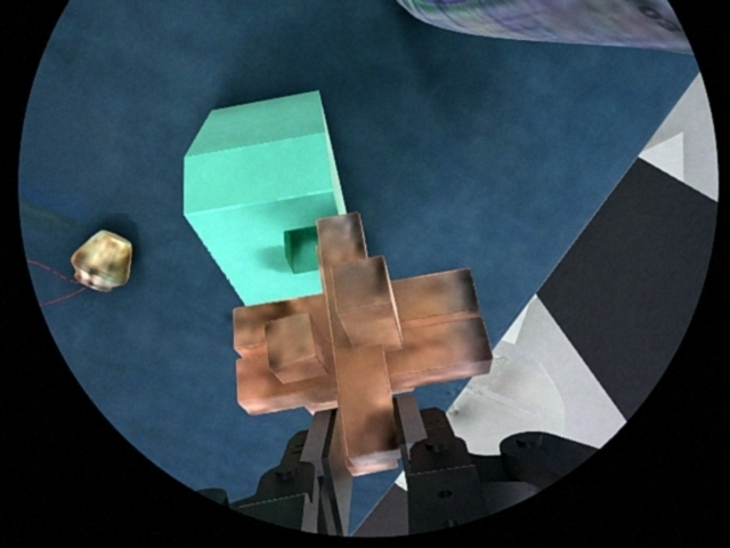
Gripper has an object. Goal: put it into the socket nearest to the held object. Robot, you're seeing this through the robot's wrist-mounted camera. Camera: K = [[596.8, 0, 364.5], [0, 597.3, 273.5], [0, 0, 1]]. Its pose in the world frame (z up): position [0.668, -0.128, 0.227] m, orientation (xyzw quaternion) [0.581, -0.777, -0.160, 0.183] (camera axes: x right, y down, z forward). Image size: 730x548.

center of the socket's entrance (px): [309, 250]
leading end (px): [339, 238]
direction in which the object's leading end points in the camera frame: [-0.14, -0.87, 0.48]

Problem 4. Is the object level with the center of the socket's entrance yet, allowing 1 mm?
yes
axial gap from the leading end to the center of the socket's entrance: 0.3 mm
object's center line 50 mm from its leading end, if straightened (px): [358, 384]
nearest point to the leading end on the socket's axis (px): [309, 251]
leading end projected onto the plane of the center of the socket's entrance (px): [339, 237]

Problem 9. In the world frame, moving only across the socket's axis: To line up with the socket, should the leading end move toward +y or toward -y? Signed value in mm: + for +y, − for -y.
11.3

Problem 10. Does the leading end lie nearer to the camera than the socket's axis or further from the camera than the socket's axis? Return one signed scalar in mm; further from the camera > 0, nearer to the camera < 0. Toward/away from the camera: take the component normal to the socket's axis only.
-6.1

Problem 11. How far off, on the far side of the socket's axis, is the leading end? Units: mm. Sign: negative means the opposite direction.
-6.1

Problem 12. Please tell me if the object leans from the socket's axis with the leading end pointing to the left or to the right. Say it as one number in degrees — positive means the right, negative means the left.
-1

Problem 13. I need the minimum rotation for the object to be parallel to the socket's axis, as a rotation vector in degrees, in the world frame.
[-1, -1, 0]

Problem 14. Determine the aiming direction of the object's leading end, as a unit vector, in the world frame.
[0.54, -0.08, -0.84]

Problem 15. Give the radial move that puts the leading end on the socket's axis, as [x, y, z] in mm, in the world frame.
[-3.0, 11.3, -3.3]
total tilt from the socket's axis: 1 deg
